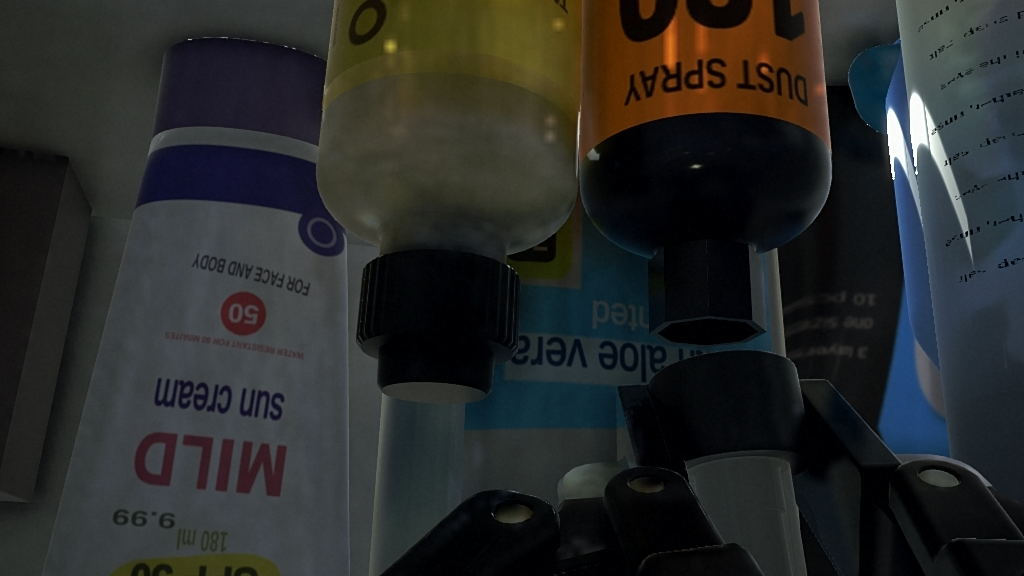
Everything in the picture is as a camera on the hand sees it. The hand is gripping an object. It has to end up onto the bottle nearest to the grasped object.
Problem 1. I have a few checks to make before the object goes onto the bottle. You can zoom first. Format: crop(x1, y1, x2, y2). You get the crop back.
crop(530, 216, 890, 576)
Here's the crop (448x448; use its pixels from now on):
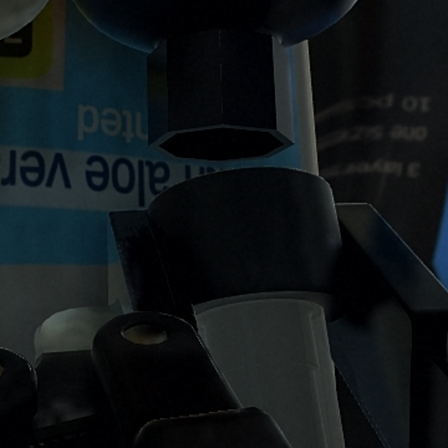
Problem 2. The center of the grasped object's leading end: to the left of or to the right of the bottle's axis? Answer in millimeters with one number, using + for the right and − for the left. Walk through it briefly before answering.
Leading end at (237, 200), bottle at (220, 145)
Gap along the axis ≈ 8.2 mm
Pushed straight on, it lands at (235, 145)
Its miss has a component of 14.3 px to the right
Scale that way ≈ 7.02 px/mm
Offset = 14.3 / 7.02 = 2.0 mm
Final answer: 2.0
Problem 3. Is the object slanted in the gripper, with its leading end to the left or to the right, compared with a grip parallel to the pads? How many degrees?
1 degree left
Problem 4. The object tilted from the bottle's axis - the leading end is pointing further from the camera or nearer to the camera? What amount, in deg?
8 degrees further
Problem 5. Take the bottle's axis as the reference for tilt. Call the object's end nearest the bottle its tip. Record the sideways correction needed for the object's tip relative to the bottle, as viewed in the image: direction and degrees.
Right, 6°
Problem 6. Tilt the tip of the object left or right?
Right
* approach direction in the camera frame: [0.03, -0.95, 0.32]
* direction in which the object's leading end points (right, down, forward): [-0.04, -0.89, 0.46]
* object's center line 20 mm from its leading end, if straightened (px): (243, 342)
